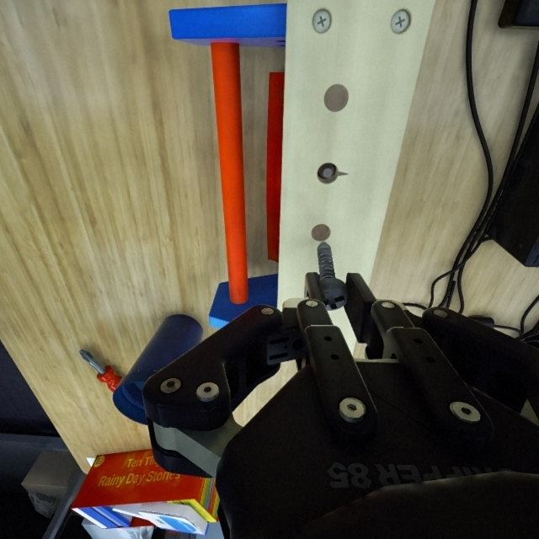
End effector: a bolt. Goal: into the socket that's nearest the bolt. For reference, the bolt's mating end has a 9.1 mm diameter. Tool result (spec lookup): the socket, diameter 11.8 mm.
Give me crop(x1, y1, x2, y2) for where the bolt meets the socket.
crop(280, 210, 380, 310)
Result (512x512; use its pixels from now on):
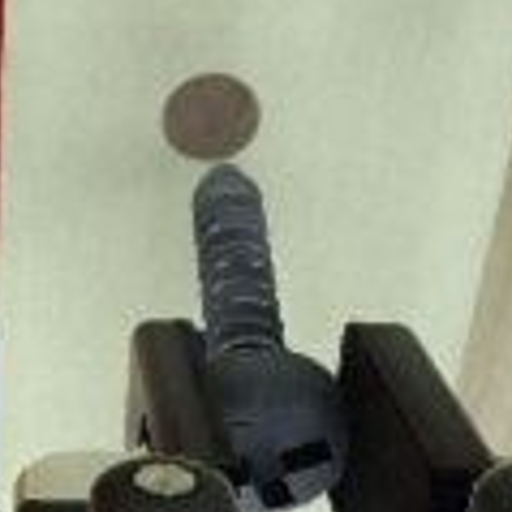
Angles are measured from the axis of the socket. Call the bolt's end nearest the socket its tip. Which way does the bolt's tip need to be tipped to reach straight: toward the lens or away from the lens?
Away from the lens, by 8°.
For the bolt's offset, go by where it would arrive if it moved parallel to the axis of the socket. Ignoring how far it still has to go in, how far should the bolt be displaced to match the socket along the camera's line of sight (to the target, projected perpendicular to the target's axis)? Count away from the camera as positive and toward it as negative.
-4.5 mm
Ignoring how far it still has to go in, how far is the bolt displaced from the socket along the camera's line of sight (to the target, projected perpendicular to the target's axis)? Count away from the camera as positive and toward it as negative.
+4.5 mm
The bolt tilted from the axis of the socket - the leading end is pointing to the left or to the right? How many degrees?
Right, 2°
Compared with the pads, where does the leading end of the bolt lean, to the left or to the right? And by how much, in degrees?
Right, 1°
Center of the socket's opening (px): (211, 118)
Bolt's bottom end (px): (223, 180)
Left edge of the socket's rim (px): (165, 127)
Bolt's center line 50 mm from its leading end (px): (261, 465)
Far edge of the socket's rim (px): (218, 157)
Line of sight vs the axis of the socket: 27°
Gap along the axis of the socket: 9.4 mm
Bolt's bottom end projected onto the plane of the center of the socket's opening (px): (217, 147)
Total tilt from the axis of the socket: 9°
